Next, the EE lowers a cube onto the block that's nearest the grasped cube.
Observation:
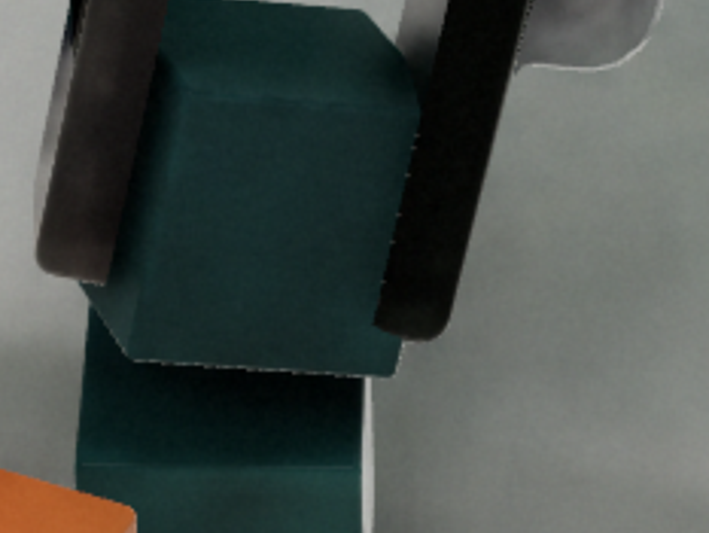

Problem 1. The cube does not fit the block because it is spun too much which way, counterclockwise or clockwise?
counterclockwise
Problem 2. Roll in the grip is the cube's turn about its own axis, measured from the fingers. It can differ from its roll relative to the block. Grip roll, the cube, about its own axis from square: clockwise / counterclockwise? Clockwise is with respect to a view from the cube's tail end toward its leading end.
Counterclockwise
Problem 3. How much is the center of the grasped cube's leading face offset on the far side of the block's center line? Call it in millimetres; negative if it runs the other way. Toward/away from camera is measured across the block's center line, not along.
0
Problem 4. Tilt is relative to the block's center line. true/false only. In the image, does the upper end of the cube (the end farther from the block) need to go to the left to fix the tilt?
true
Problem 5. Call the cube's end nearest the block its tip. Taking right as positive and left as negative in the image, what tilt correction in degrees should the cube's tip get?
14°
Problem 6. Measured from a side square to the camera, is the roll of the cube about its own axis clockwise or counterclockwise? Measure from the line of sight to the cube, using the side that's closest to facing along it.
Counterclockwise
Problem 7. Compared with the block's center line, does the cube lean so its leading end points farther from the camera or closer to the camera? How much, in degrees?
Closer, 19°
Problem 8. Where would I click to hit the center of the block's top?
[223, 374]
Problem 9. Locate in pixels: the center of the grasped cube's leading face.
[220, 313]
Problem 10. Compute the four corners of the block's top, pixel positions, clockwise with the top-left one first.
[88, 281], [370, 282], [363, 471], [71, 469]
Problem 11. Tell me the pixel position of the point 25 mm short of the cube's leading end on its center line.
[277, 53]
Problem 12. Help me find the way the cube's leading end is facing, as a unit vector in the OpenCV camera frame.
[-0.18, 0.91, 0.36]
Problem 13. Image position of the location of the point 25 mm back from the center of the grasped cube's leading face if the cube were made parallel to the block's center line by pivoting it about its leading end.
[211, 94]
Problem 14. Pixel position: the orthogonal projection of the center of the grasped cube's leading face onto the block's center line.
[220, 313]
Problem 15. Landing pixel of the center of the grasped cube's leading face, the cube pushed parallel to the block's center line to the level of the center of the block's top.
[222, 373]
